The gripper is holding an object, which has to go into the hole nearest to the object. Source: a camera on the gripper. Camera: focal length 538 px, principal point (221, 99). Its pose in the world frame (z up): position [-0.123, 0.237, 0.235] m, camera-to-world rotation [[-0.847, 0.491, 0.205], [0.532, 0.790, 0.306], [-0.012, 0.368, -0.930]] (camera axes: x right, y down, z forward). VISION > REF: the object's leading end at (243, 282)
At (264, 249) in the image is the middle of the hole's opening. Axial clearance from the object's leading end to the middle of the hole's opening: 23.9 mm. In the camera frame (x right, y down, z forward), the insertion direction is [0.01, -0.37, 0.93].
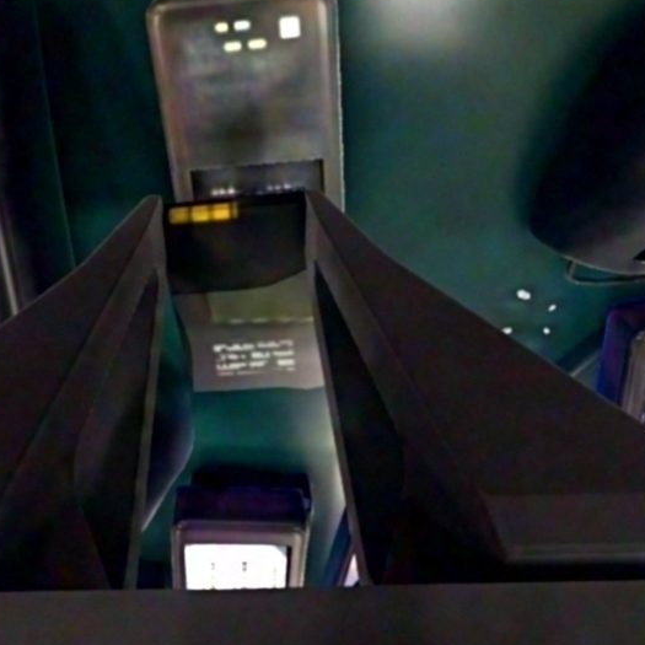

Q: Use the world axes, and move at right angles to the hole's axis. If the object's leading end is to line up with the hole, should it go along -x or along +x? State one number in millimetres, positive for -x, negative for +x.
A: 1.3
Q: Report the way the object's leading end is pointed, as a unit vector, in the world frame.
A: [-0.06, -0.09, -0.99]
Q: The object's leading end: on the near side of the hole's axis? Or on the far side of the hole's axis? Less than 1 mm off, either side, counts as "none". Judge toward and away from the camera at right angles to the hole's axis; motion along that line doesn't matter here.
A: Near side
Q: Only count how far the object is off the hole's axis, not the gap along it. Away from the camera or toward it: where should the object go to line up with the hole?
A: Away from it
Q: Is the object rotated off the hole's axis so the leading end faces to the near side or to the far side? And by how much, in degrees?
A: 6 deg to the near side
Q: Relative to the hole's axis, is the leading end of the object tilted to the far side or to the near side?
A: Near side
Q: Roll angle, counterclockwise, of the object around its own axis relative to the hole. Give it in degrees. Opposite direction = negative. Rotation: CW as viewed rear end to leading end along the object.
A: 1
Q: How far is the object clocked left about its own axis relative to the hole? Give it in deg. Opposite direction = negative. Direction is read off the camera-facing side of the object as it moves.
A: 1
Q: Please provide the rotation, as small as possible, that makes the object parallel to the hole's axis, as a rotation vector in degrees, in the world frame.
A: [5, -3, 0]
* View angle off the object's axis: 47 deg
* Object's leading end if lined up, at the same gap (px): (270, 310)
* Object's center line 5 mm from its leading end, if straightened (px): (244, 297)
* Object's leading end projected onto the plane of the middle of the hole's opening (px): (241, 225)
